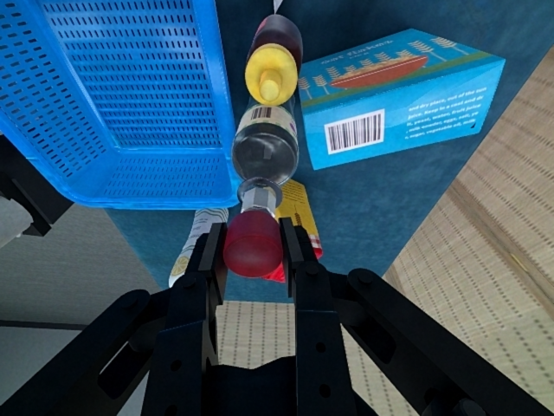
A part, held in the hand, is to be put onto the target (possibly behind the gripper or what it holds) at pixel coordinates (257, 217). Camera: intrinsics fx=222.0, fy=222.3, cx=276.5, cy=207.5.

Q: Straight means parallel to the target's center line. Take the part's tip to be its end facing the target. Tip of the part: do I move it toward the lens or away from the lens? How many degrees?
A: Toward the lens, 14°
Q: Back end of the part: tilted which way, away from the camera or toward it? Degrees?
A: Toward the camera, 14°
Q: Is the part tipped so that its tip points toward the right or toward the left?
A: Its tip points toward the left.
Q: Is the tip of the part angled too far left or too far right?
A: Too far left
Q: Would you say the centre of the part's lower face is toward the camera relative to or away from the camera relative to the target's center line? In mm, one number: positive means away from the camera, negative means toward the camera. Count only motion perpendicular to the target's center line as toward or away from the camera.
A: -11.8
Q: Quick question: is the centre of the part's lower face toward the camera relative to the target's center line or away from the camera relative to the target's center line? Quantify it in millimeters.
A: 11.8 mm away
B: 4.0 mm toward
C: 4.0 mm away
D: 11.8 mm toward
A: D
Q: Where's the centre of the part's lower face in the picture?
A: [254, 232]
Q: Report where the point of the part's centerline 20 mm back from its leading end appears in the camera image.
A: [253, 257]
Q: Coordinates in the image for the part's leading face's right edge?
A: [279, 234]
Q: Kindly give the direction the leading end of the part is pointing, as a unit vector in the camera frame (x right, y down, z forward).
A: [-0.07, -0.51, 0.86]
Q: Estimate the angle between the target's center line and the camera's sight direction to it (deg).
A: 47°
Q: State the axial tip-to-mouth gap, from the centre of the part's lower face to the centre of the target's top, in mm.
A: 22.7 mm
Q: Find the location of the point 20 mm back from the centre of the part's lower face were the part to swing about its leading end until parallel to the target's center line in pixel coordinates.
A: [249, 263]
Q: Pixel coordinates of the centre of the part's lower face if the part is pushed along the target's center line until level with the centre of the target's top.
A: [257, 204]
